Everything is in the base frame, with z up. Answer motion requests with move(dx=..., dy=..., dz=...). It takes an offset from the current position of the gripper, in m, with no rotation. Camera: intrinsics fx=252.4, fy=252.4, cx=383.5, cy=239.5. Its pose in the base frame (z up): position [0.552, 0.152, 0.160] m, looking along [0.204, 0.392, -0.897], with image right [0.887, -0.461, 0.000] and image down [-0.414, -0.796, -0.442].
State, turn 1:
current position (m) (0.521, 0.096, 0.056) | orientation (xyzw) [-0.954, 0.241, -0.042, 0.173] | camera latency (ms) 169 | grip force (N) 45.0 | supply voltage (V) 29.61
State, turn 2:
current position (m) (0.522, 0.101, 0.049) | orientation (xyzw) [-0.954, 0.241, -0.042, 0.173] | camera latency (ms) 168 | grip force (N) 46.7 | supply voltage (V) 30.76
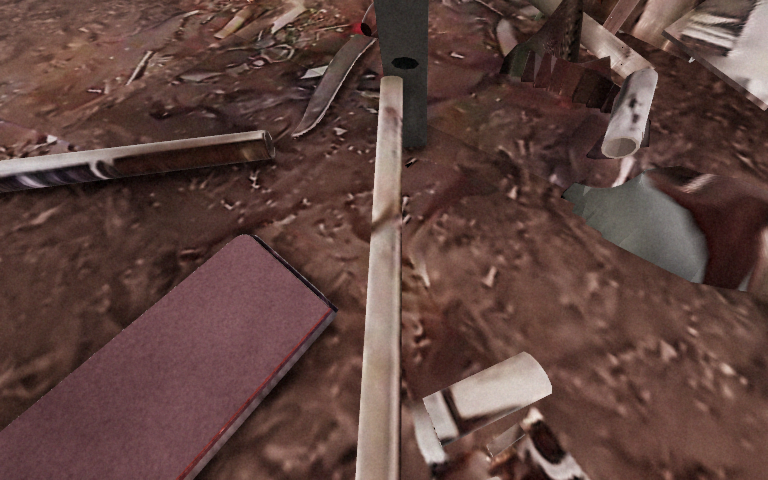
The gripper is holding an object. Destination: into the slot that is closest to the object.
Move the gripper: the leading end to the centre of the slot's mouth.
move(dx=0.007, dy=-0.003, dz=0.009)
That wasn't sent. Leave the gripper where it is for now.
move(dx=0.000, dy=0.000, dz=0.000)
